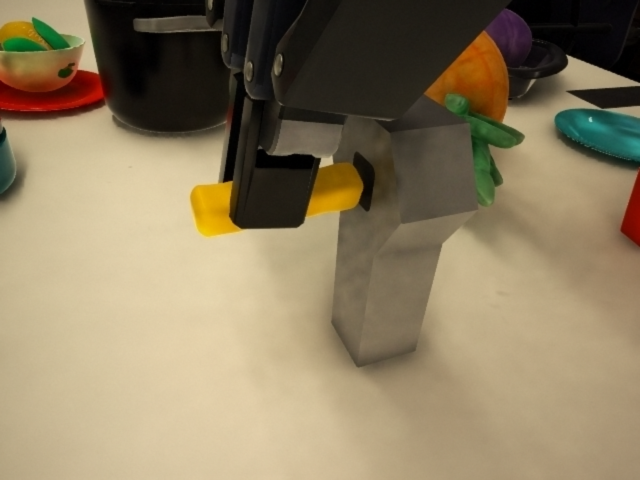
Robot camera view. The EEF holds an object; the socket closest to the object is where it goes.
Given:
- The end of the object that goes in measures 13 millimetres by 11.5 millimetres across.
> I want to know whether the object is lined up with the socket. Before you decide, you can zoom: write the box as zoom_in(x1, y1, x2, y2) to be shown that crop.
zoom_in(290, 140, 390, 240)
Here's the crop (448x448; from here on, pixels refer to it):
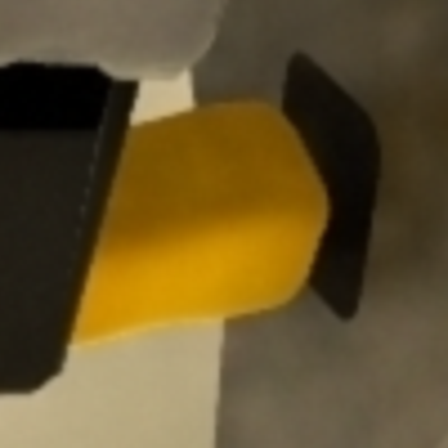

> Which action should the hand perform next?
Turn the object 20° anticlockwise, as seen from its rear end. Then push it straight in.
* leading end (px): (303, 198)
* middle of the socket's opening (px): (323, 187)
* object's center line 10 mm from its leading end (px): (174, 221)
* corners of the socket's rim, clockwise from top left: (289, 36), (385, 130), (357, 340), (268, 237)
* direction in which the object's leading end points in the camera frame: [0.93, -0.20, 0.32]
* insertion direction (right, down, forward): [0.93, -0.18, 0.33]
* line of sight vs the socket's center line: 65°
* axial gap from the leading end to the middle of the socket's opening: 1.6 mm
